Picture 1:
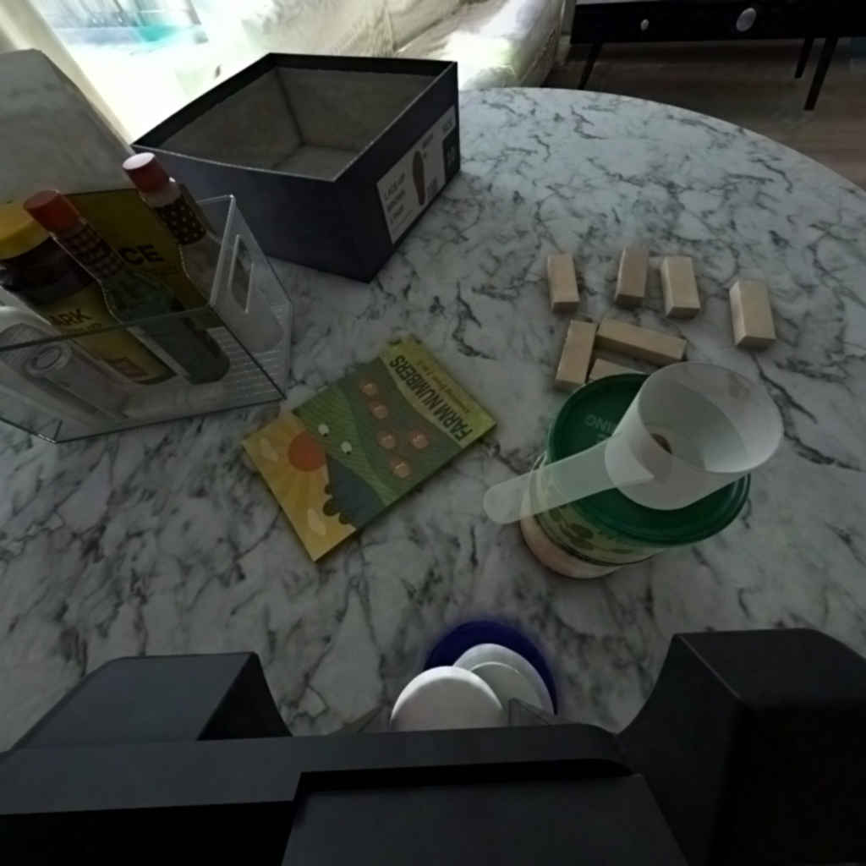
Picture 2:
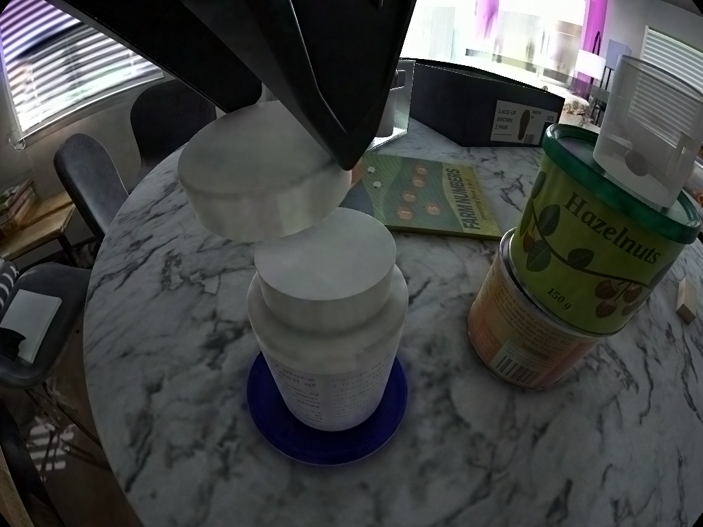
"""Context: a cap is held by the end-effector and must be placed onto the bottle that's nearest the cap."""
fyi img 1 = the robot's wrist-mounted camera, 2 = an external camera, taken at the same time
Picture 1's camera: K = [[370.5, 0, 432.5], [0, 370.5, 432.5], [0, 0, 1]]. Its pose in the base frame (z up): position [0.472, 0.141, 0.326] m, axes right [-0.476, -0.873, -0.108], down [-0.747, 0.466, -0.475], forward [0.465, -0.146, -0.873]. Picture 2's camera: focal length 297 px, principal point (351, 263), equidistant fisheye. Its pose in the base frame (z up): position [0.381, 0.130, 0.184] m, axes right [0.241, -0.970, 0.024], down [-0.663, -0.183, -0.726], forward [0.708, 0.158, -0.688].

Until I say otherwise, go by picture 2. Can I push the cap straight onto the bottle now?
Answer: Not yet. Tilt the cap's back end 3° to the right and 11° away from the viewer, pivoting on its leading end. Move the cap 13 mm to the right and 14 mm toward the viewer. Then guide it straight on.
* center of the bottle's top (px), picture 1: (497, 720)
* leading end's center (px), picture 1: (448, 735)
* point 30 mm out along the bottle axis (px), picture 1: (500, 738)
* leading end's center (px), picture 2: (270, 180)
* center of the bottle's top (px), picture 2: (324, 244)
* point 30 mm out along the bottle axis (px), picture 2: (321, 142)
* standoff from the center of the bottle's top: 15 mm
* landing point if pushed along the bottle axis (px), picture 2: (276, 221)
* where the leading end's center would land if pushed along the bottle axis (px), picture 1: (450, 727)
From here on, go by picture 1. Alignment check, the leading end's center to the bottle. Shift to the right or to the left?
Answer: right
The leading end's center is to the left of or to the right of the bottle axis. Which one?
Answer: left
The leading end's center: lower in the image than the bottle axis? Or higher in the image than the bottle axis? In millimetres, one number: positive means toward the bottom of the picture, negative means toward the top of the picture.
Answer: 3
